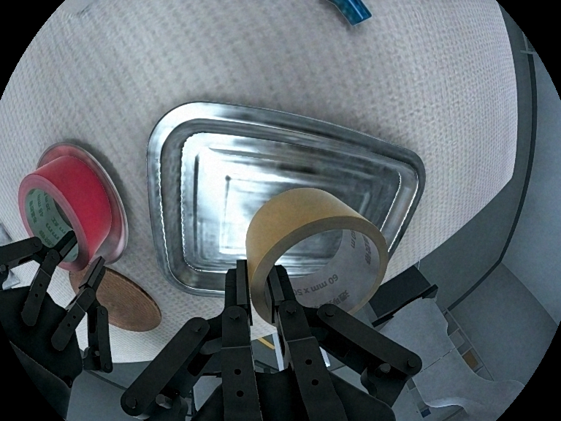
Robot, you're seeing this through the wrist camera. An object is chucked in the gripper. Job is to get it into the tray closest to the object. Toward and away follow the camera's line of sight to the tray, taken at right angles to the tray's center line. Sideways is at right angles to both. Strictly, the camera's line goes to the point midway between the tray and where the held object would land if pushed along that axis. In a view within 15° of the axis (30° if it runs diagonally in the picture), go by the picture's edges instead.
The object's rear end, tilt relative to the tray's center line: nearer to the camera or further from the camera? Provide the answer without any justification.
Nearer

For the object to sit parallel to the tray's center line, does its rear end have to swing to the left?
Yes

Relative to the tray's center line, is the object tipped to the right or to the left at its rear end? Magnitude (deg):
4° right
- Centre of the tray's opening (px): [300, 232]
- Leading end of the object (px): [301, 241]
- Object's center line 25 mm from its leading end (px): [310, 257]
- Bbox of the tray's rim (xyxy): [162, 116, 425, 287]
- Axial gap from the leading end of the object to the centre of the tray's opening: 13 mm
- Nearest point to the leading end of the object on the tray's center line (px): [304, 241]
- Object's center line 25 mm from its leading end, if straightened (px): [309, 261]
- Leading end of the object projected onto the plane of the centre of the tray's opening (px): [297, 232]
